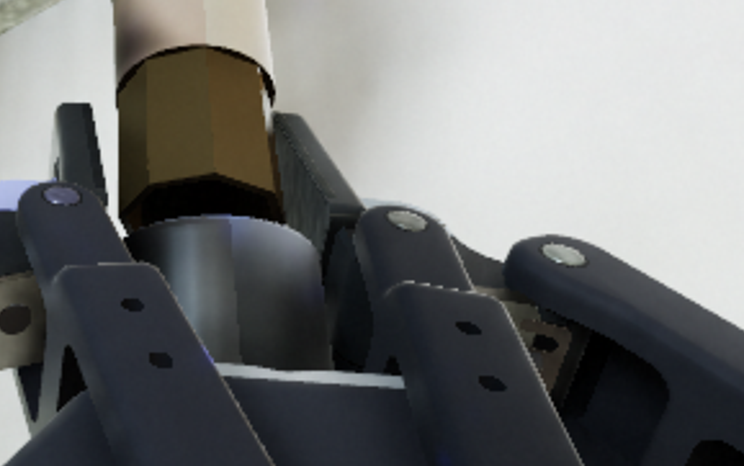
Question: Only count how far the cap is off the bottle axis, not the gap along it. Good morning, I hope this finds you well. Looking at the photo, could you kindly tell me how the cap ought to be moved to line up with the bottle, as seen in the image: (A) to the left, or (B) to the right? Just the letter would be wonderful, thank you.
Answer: A
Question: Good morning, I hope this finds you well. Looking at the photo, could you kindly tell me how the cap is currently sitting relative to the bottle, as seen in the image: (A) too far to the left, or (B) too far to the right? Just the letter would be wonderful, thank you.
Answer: B
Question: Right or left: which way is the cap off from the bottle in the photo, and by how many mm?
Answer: Right, 0.9 mm
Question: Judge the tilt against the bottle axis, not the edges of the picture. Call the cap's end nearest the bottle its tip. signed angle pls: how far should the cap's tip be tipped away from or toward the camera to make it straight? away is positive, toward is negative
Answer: +9°
